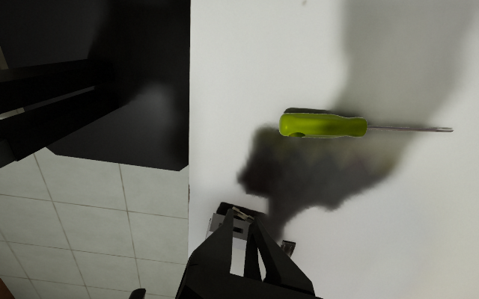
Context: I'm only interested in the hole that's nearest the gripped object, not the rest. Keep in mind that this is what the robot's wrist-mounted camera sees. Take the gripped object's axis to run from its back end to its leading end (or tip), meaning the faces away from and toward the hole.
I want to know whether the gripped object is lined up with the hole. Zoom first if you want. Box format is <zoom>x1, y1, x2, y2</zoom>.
<zoom>190, 180, 290, 280</zoom>
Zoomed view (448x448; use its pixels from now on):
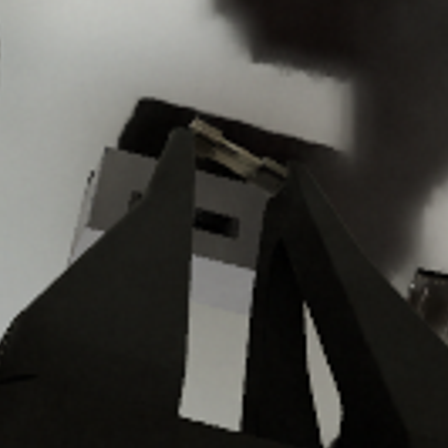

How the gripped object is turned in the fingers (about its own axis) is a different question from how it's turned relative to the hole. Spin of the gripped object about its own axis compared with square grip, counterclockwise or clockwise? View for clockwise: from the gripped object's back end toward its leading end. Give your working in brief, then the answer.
Across its leading end, its midline runs from (180, 140) to (273, 192)
Square in the fingers, that would run from (176, 151) to (276, 181)
So it's rolled about 13° clockwise
=> clockwise

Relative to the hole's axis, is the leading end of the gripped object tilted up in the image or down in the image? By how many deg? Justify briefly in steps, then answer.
Leading end at (226, 166)
10 mm back along its center line: (241, 150)
If it were straight, that would be at (241, 145)
The difference has a component of 4.9 px down in the image
At about 5.07 px/mm, that's 4.9 / 5.07 = 1.0 mm
Its back end leans asin(1.0 / 10) = 6° that way, so its leading end points up in the image
=> 6° up

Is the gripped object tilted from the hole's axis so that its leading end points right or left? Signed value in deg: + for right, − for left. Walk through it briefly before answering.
Leading end at (226, 166)
10 mm back along its center line: (241, 150)
If it were straight, that would be at (241, 145)
The difference has a component of 0.0 px right
At about 5.2 px/mm, that's 0.0 / 5.2 = 0.0 mm
Its back end leans asin(0.0 / 10) = 0° that way
=> 0

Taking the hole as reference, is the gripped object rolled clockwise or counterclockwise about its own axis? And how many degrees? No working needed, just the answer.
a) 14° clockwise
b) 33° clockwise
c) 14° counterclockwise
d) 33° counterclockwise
a

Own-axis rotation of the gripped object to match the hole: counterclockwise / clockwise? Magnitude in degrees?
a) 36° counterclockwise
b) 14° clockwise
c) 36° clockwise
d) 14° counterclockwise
d

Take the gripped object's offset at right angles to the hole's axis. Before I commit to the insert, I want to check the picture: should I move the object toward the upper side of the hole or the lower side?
Move it toward the upper side in the picture.

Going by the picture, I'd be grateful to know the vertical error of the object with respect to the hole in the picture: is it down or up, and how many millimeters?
Down, 2.6 mm
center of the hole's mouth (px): (184, 215)
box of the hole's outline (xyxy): [135, 193, 232, 236]
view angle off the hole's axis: 25°
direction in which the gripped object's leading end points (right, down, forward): [-0.27, 0.56, 0.78]
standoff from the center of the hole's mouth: 32.6 mm
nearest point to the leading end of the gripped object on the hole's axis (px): (224, 154)
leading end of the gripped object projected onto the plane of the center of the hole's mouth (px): (186, 226)
